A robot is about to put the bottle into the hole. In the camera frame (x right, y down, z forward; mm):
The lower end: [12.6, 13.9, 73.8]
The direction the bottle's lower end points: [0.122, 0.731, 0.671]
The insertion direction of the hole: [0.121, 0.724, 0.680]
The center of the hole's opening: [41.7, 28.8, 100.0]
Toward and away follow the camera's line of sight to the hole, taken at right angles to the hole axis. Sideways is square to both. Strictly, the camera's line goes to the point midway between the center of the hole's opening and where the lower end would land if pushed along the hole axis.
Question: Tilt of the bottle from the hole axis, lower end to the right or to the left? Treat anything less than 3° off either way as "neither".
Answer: neither

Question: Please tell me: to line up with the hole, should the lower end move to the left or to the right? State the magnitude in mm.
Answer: right, 20.8 mm

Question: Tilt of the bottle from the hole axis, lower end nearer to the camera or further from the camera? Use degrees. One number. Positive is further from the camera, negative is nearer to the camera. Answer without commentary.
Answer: -1

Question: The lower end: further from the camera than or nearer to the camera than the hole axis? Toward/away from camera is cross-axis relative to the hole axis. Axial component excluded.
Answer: nearer
